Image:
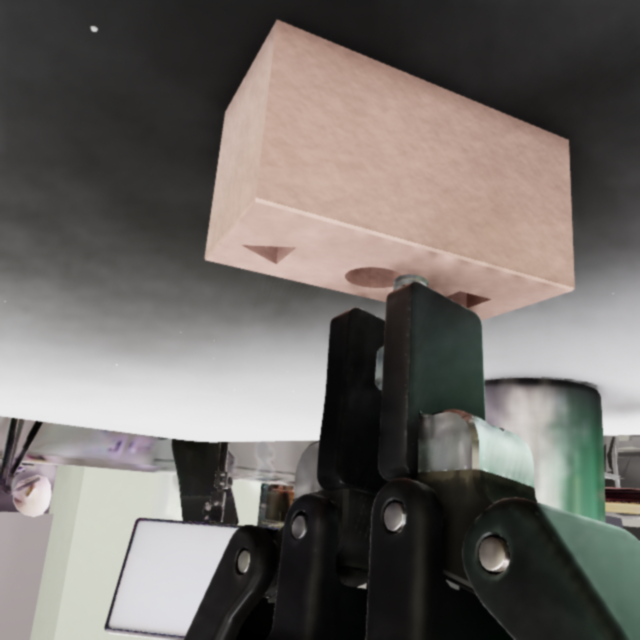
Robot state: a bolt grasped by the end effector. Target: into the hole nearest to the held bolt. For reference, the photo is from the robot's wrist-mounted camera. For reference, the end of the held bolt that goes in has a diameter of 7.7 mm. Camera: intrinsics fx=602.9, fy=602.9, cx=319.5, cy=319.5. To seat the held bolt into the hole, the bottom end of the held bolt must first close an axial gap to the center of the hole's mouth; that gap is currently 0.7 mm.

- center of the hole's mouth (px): (374, 278)
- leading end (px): (410, 283)
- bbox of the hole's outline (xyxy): [344, 267, 404, 288]
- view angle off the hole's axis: 69.7°
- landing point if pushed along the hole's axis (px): (411, 280)

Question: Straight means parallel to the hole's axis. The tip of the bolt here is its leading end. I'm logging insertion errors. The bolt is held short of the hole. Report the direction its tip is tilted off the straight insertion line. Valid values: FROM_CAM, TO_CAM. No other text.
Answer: FROM_CAM
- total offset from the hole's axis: 8 mm
